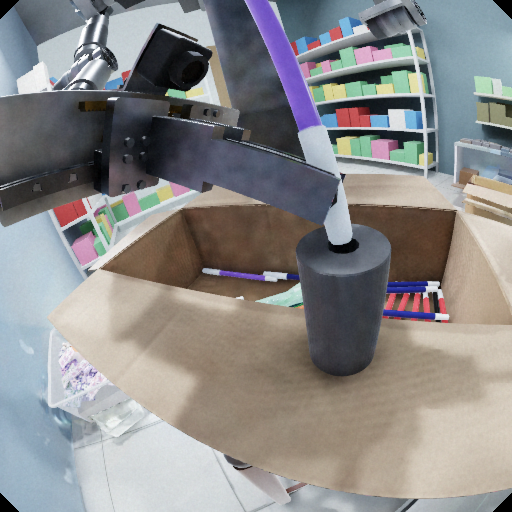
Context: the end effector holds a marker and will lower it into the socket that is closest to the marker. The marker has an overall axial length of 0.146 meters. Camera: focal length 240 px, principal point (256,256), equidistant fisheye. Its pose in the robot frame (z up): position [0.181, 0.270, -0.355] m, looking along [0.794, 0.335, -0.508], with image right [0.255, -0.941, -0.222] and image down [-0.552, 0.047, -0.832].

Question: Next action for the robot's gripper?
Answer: Tilt the marker's back end 9° to the right and 12° nearer to the camera, pivoting on its leading end. Then guide it straight in.
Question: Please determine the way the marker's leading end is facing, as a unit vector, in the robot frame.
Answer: [-0.21, -0.15, -0.97]
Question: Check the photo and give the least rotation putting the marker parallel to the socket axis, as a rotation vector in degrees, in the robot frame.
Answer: [9, -12, 0]
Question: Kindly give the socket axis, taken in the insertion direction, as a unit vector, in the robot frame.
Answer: [0.00, 0.00, -1.00]
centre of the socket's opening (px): (343,244)
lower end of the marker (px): (341,241)
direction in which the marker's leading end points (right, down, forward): [0.30, 0.91, 0.27]
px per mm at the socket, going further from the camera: 1.5
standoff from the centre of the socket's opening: 1 mm
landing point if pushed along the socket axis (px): (341,243)
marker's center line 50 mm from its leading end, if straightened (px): (323,92)
